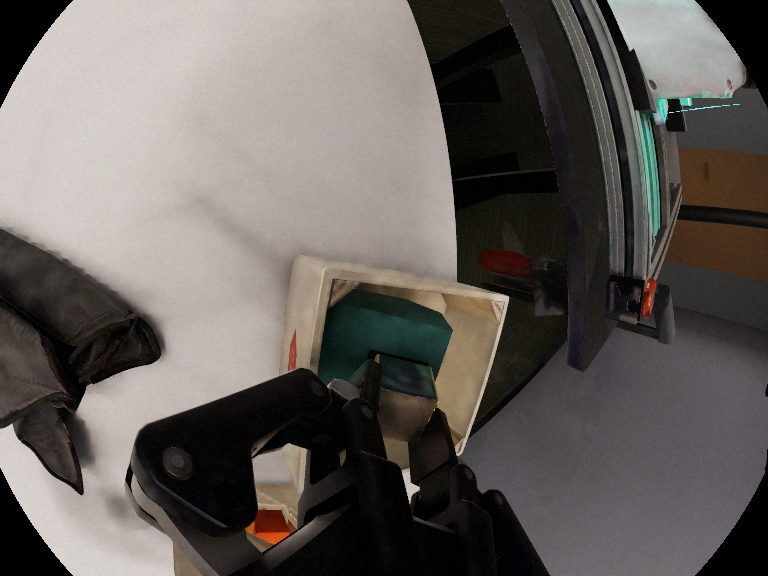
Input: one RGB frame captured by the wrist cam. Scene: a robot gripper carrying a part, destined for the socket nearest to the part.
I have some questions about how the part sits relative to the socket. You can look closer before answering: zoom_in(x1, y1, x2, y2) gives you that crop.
zoom_in(310, 310, 470, 470)
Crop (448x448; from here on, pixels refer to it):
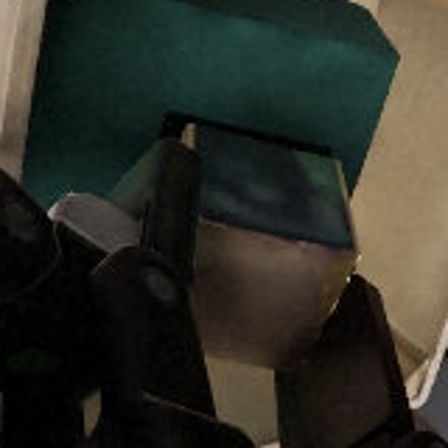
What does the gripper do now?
Tilt the part's tail end 7° toward the viewer, pivoting on its leading end. Roll it 2° anticlockwise, as seen from its tail end. Move the part 2.3 mm to the left and 2.2 mm away from the viewer. Then slide it straight in.
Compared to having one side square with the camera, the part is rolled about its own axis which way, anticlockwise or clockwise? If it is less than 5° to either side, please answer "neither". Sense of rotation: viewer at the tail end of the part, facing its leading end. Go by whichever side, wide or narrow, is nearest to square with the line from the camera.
clockwise
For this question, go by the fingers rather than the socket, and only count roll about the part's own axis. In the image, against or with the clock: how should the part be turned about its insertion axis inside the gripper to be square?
with the clock
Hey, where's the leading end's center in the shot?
(240, 203)
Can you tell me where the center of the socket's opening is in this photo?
(228, 203)
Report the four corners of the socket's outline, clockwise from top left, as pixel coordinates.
(166, 109), (333, 148), (284, 285), (128, 252)
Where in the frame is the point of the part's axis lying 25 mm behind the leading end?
(243, 292)
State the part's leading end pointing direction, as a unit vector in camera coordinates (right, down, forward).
[0.01, -0.30, 0.95]
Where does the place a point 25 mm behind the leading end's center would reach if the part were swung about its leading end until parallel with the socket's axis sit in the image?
(244, 277)
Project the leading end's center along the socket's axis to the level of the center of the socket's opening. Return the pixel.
(240, 192)
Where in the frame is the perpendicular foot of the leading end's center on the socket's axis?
(228, 213)
